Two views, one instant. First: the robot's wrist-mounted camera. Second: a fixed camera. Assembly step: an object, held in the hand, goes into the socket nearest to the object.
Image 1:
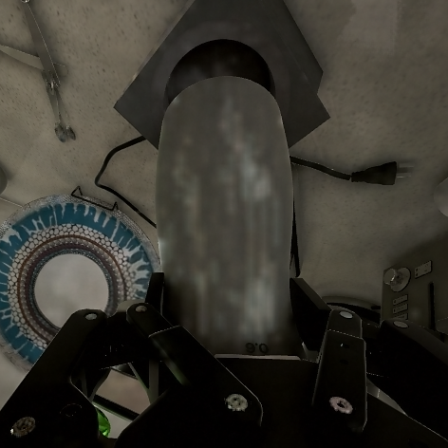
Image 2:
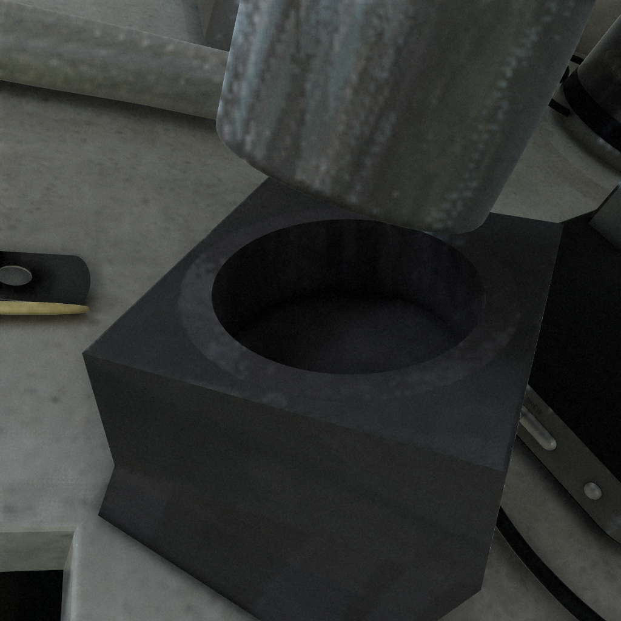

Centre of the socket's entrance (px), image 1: (218, 108)
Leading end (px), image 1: (219, 128)
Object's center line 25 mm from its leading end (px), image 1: (220, 158)
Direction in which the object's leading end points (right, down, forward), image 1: [0.02, -0.94, 0.33]
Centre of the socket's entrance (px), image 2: (347, 284)
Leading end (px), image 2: (348, 177)
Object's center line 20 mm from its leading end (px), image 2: (373, 108)
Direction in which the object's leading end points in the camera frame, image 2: [-0.32, 0.86, 0.40]
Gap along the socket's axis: 36.4 mm
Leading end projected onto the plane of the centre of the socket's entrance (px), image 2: (347, 283)
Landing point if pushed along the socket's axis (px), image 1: (219, 109)
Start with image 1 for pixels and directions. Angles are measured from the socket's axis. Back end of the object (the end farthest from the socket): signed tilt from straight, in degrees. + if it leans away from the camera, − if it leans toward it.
23°
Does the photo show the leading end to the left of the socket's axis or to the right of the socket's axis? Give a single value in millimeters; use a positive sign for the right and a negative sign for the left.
0.6
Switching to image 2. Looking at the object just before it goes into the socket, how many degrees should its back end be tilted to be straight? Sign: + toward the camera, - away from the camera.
+12°
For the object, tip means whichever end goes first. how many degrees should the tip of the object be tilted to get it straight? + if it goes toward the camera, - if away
-12°
